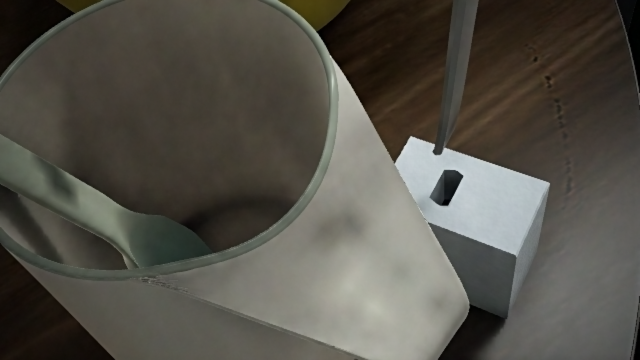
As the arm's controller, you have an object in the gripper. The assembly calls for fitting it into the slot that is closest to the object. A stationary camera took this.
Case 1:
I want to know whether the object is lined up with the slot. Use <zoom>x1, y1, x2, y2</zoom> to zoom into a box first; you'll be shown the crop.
<zoom>350, 20, 550, 220</zoom>
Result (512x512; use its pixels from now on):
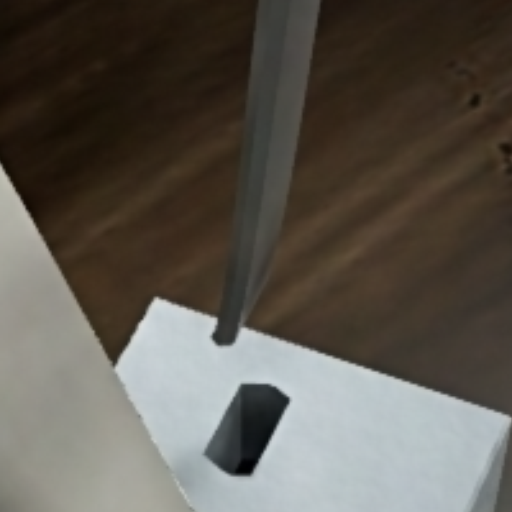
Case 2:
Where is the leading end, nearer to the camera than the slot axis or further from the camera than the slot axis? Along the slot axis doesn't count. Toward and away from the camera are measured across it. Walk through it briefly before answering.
Leading end at [238, 313], slot at [246, 427]
Gap along the axis ≈ 16.7 mm
Pushed straight in, it lands at [239, 404]
Its miss has a component of 23.9 px further from the camera
Scale that way ≈ 7.45 px/mm
Offset = 23.9 / 7.45 = 3.2 mm
=> further
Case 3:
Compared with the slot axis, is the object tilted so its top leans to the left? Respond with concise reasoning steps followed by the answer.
Leading end at [238, 313]
30 mm back along its center line: [264, 131]
If it were straight, that would be at [237, 114]
The difference has a component of 27.7 px to the right
At about 11.1 px/mm, that's 27.7 / 11.1 = 2.5 mm
Its top leans asin(2.5 / 30) = 5° that way, so its leading end points to the left
=> no
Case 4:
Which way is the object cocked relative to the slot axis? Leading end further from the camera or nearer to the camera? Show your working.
Leading end at [238, 313]
30 mm back along its center line: [264, 131]
If it were straight, that would be at [237, 114]
The difference has a component of 15.8 px nearer to the camera
At about 8.11 px/mm, that's 15.8 / 8.11 = 1.9 mm
Its top leans asin(1.9 / 30) = 4° that way, so its leading end points further from the camera
=> further
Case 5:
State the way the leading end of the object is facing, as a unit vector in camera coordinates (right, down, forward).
[0.06, 0.51, 0.86]
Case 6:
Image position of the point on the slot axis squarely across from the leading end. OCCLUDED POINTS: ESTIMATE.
[246, 337]
